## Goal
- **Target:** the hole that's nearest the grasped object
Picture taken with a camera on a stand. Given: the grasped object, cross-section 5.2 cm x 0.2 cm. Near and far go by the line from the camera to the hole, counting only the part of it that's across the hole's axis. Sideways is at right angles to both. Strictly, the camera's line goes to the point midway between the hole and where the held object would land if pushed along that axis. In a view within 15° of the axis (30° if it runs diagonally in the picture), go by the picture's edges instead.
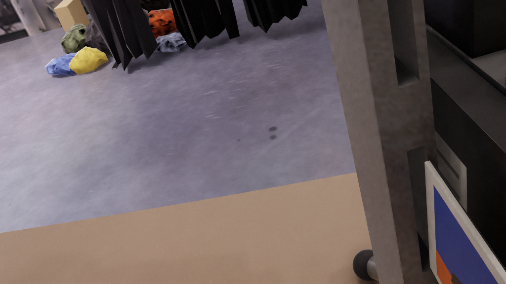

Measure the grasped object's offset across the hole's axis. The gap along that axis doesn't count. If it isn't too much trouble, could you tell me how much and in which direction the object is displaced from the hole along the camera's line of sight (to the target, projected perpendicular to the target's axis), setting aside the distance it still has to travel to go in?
1.3 mm toward the camera

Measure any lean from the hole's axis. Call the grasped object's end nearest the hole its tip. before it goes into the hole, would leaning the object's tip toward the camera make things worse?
yes

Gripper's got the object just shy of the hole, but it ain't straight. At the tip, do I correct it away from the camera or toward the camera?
Away

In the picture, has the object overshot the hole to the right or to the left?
It has overshot to the right.
